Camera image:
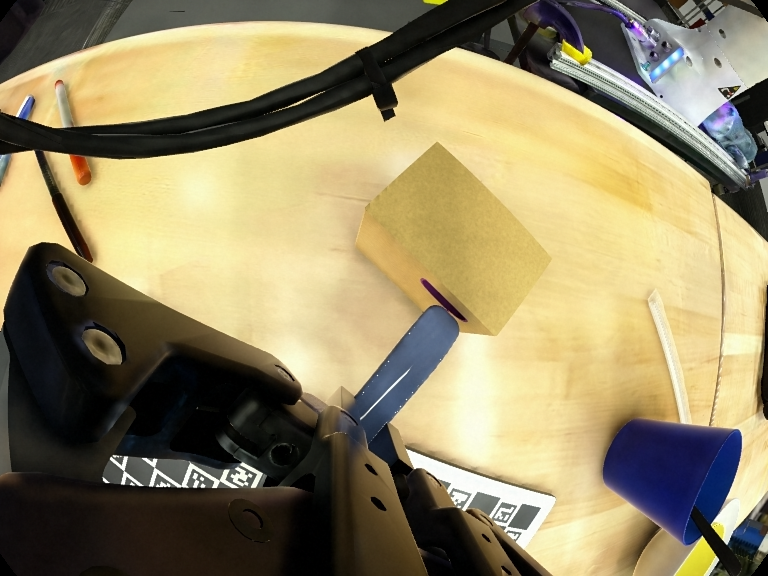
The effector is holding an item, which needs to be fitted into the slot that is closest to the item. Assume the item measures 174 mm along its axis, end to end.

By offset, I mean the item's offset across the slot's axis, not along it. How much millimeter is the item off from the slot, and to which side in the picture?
5.5 mm to the right
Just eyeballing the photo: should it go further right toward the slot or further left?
It should go further left.
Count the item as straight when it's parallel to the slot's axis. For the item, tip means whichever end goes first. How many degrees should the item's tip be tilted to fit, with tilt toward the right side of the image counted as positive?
3°
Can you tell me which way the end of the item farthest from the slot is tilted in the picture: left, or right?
Right
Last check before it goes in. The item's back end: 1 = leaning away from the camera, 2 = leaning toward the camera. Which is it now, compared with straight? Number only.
2
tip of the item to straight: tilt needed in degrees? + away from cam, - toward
-9°
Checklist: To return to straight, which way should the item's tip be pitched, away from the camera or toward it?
The tip should be pitched 9° toward the camera.
